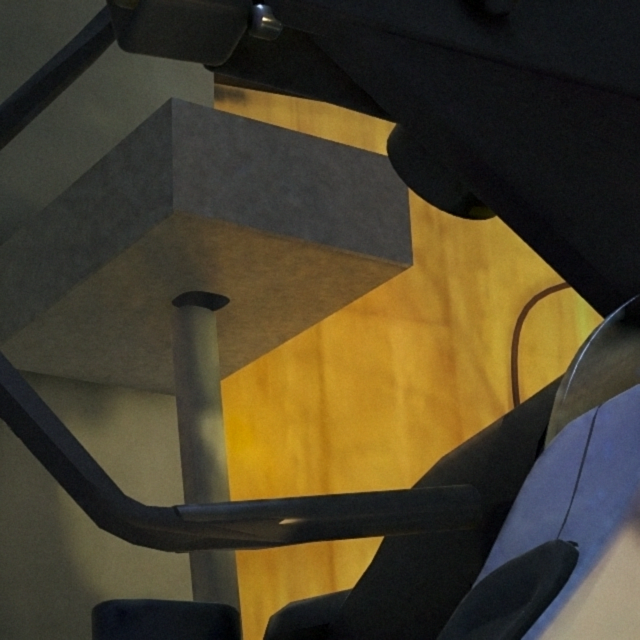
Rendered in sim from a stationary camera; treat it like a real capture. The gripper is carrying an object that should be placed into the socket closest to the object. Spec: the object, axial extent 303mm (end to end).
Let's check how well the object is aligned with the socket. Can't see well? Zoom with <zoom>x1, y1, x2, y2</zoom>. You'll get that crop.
<zoom>130, 240, 340, 450</zoom>
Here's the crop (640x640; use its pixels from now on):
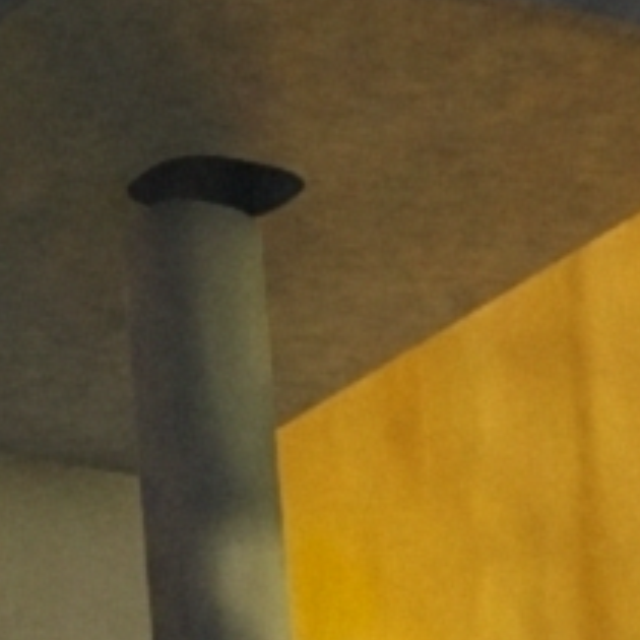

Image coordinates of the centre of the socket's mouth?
(215, 187)

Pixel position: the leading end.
(189, 223)

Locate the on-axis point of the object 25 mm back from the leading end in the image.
(210, 496)

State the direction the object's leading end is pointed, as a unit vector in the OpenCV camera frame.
[-0.10, -0.87, 0.48]

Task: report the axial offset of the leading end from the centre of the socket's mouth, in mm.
2.7 mm

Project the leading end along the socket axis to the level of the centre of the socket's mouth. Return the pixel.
(189, 192)

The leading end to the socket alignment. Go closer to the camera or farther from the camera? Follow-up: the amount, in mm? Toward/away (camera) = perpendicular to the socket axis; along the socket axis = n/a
closer, 1.0 mm

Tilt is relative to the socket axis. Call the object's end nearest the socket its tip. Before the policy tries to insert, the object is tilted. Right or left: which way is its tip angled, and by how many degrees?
Left, 3 degrees

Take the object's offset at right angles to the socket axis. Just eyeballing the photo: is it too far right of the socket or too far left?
It's too far left.

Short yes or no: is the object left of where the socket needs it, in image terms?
Yes

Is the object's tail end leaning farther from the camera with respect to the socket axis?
no

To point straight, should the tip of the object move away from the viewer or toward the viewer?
toward
